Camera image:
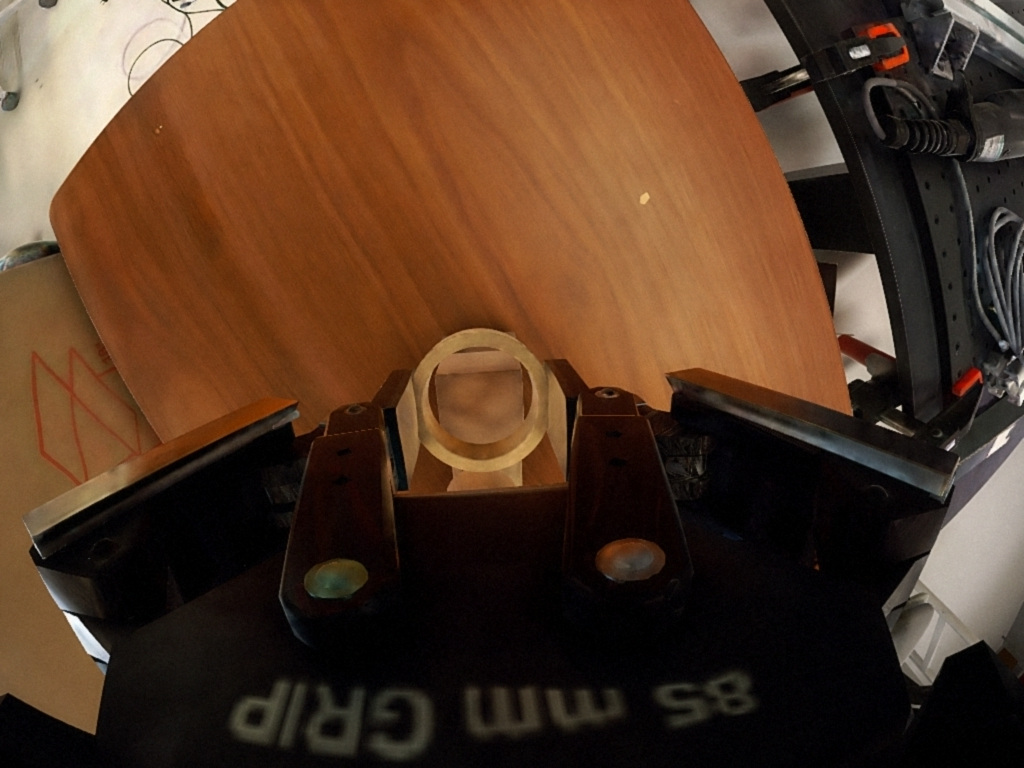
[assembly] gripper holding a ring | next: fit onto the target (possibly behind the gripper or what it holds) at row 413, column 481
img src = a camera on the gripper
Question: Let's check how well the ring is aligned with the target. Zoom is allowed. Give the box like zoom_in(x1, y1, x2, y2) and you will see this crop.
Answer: zoom_in(370, 240, 640, 510)
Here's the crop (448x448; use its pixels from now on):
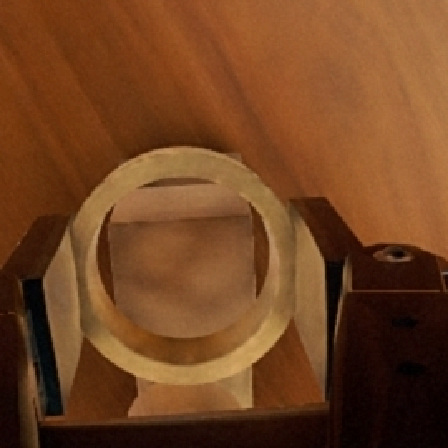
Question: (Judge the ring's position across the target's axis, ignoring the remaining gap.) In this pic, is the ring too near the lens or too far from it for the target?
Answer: Too near
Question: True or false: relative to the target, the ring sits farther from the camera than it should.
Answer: False
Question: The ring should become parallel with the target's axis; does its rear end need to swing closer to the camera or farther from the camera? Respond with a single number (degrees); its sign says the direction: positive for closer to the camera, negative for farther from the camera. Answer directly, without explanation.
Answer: -7
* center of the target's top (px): x=184, y=288
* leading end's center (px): x=183, y=254
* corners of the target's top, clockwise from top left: x=105, y=223, x=252, y=213, x=259, y=347, x=121, y=357
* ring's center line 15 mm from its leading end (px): x=183, y=273
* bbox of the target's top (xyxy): [105, 213, 259, 357]
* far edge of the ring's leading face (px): x=180, y=357
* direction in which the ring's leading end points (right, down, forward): [-0.07, -0.18, 0.98]
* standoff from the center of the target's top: 5 mm
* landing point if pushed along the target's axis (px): x=183, y=245
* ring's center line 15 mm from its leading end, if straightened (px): x=182, y=283
